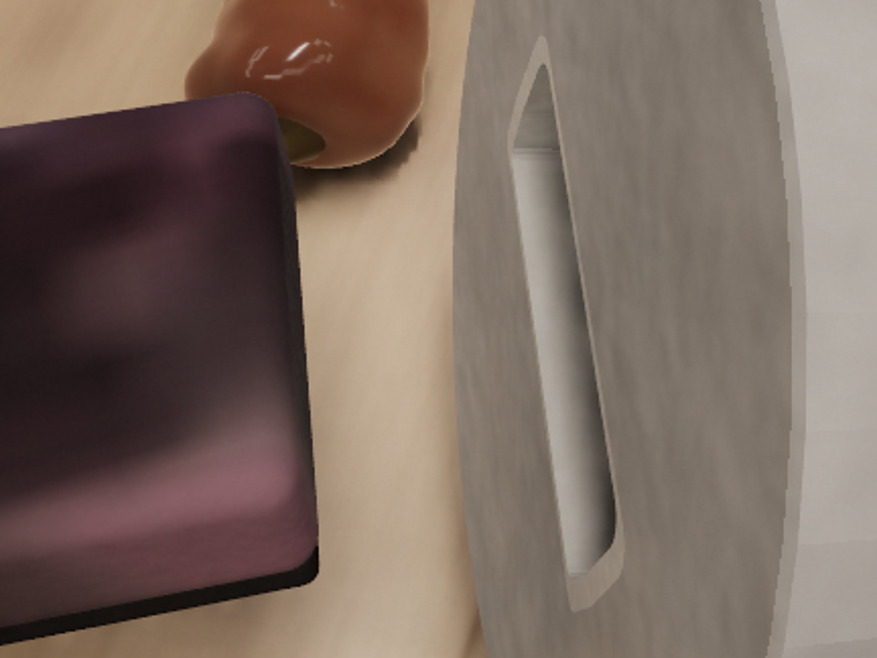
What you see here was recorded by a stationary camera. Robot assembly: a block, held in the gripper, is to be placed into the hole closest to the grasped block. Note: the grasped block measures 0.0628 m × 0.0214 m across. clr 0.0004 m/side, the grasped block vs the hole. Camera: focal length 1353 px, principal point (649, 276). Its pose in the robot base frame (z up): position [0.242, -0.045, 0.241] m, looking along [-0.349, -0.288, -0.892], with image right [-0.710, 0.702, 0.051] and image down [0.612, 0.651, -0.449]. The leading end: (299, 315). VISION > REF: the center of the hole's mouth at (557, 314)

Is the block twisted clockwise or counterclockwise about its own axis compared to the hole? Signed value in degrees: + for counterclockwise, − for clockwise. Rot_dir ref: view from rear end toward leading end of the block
15
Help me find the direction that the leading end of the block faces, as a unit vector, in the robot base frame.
[-0.84, 0.54, 0.00]
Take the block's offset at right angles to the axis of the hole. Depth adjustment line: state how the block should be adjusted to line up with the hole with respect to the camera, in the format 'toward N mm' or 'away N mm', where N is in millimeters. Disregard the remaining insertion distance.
toward 2 mm
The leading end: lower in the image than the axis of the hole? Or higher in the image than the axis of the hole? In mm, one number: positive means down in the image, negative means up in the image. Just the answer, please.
0
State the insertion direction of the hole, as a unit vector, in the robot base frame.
[-0.79, 0.56, -0.24]
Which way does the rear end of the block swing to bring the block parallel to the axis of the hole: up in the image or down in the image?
up
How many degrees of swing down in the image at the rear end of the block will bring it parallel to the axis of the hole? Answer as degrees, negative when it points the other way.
-9
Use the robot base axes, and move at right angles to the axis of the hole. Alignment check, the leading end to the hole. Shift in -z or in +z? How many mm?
+z, 2 mm
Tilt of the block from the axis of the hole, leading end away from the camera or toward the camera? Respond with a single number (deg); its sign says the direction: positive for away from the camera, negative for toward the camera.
-11
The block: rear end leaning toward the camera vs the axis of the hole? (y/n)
no
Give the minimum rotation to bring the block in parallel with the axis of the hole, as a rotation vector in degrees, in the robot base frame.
[-8, -12, -3]
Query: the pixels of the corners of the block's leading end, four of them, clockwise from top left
(271, 85), (302, 195), (332, 584), (295, 484)
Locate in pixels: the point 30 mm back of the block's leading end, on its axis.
(34, 360)
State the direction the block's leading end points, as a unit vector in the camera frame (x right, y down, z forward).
[0.98, -0.17, 0.14]
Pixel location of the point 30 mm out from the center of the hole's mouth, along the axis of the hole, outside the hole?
(307, 318)
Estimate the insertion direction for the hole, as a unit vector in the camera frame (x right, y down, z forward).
[0.94, -0.01, 0.33]
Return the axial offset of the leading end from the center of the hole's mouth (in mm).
31 mm
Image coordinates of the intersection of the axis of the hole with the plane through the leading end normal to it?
(301, 318)
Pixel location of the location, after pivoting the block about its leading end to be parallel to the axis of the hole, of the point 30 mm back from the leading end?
(19, 320)
